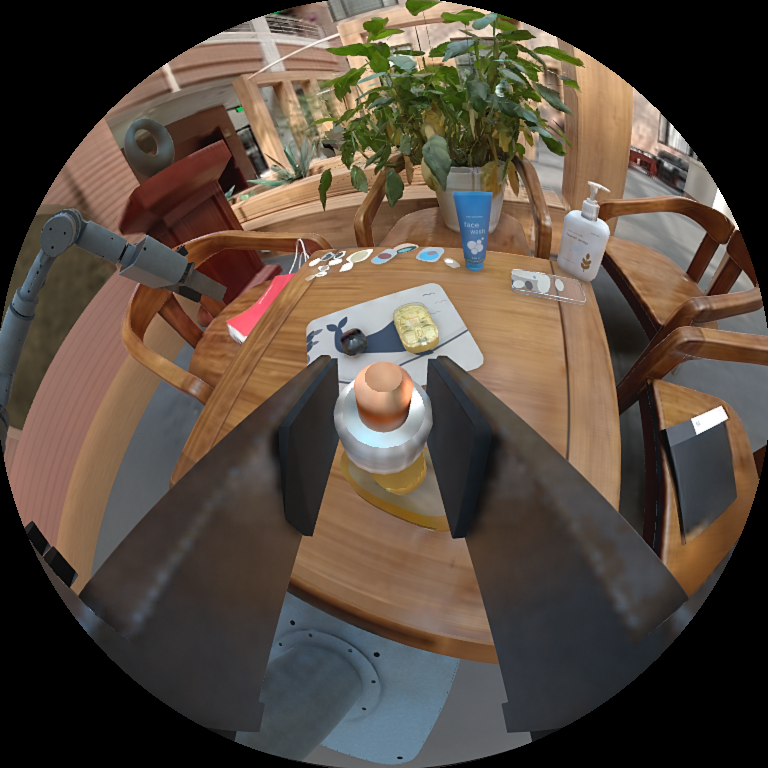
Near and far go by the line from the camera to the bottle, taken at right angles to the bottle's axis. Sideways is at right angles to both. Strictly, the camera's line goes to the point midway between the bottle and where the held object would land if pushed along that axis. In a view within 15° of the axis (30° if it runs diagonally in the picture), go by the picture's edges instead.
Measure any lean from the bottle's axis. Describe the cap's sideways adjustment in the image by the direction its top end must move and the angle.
Left, 11.2°
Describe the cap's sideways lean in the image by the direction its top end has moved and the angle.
Right, 11.2°
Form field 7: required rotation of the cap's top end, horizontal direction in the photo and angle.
Left, 11.2°
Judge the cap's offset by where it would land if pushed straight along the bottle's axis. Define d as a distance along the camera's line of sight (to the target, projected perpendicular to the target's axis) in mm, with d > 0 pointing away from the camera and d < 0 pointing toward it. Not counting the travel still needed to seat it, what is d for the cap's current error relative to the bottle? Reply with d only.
3
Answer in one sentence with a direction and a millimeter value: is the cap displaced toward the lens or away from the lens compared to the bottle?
It is displaced 3 mm away from the lens.
